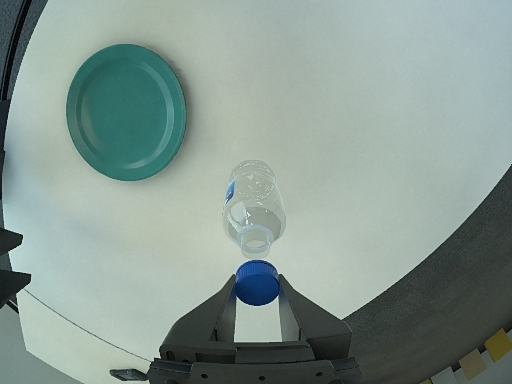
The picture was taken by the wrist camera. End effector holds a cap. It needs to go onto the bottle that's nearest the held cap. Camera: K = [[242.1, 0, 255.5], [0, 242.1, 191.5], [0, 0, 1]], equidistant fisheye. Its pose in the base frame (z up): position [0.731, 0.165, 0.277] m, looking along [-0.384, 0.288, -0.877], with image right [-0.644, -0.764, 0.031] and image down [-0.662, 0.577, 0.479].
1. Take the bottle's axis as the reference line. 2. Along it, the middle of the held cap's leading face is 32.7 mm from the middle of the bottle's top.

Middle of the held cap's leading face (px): (256, 277)
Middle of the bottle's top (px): (255, 249)
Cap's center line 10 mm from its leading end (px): (257, 285)
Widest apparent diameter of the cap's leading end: 43 px
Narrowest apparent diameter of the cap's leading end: 34 px
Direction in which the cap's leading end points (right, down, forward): [-0.03, -0.28, 0.96]
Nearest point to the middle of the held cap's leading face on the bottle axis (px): (257, 280)
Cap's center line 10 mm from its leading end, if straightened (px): (257, 288)
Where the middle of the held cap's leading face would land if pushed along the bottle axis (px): (255, 246)
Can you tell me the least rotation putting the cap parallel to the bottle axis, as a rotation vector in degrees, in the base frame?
[-8, -9, 0]
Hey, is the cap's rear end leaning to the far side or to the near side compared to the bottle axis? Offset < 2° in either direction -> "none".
Near side
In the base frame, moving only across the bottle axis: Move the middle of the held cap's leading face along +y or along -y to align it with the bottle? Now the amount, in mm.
2 mm +y
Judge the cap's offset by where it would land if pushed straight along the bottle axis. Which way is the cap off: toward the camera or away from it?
Toward the camera, 3 mm.
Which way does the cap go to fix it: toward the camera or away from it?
Away from the camera, 3 mm.
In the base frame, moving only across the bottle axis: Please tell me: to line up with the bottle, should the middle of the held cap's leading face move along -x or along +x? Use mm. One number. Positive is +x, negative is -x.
-3
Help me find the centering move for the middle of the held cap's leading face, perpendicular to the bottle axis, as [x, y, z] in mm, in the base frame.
[-2.6, 2.0, 0.0]
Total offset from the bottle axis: 3 mm
